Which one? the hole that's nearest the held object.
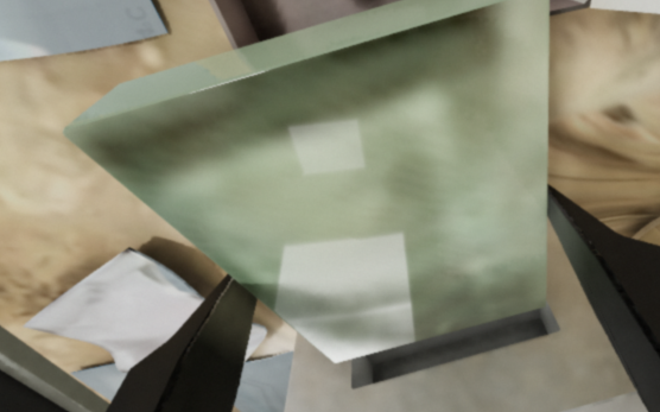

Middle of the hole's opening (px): (450, 335)
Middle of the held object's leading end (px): (435, 313)
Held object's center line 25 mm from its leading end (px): (420, 281)
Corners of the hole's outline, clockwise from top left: (352, 338), (539, 286), (561, 330), (351, 389)
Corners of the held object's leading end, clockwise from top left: (336, 318), (528, 265), (547, 307), (334, 364)
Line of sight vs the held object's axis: 25 degrees
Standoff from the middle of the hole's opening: 13.6 mm
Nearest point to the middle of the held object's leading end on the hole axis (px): (444, 318)
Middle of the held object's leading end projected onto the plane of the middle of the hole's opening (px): (442, 329)
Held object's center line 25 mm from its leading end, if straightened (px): (420, 276)
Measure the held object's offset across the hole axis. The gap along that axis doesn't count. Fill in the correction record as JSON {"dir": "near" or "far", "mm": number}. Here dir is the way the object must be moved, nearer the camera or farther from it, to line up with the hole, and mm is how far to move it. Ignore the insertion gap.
{"dir": "near", "mm": 3.2}
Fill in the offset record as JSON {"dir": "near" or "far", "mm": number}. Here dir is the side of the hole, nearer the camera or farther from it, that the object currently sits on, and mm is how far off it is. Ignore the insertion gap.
{"dir": "far", "mm": 3.2}
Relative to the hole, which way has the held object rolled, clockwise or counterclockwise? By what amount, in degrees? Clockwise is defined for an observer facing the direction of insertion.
1 degree clockwise
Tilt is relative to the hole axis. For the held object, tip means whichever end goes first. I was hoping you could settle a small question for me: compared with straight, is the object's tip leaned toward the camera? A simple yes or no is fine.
No
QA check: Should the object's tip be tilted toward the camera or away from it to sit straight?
The tip should be tilted 4° toward the camera.
